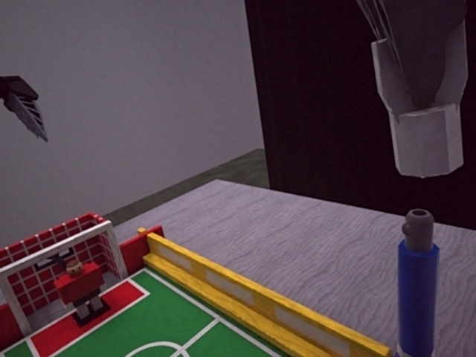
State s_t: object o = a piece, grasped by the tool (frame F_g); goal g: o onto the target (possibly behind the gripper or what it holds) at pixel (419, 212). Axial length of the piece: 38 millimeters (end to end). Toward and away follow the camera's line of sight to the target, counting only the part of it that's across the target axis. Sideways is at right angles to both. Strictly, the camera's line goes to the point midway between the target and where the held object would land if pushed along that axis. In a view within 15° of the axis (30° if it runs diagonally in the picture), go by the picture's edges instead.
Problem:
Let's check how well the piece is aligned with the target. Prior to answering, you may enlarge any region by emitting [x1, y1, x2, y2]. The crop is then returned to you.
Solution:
[286, 70, 476, 260]
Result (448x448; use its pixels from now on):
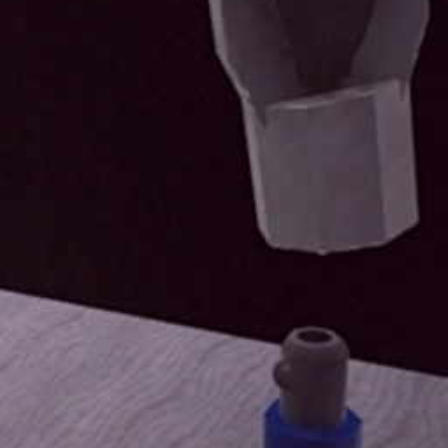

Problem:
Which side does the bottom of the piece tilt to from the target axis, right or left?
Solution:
right

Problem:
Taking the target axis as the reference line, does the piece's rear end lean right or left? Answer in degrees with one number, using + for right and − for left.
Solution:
-6.4

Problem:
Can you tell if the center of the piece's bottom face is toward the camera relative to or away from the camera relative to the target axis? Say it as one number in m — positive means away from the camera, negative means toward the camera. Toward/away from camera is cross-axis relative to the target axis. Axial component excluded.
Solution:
-0.0071

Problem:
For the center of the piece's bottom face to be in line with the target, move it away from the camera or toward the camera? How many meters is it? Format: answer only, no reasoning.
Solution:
away, 0.0071 m

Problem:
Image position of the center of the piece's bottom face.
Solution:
[334, 226]

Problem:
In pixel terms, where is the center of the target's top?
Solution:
[314, 336]

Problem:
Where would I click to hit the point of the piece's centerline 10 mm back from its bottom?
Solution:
[326, 150]

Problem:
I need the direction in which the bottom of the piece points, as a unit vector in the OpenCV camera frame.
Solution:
[0.27, 0.91, 0.30]

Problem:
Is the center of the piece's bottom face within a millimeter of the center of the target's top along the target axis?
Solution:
no

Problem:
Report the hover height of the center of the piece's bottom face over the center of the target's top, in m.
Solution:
0.0191 m

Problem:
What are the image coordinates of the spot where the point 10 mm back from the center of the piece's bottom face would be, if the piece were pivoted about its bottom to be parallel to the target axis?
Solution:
[337, 148]
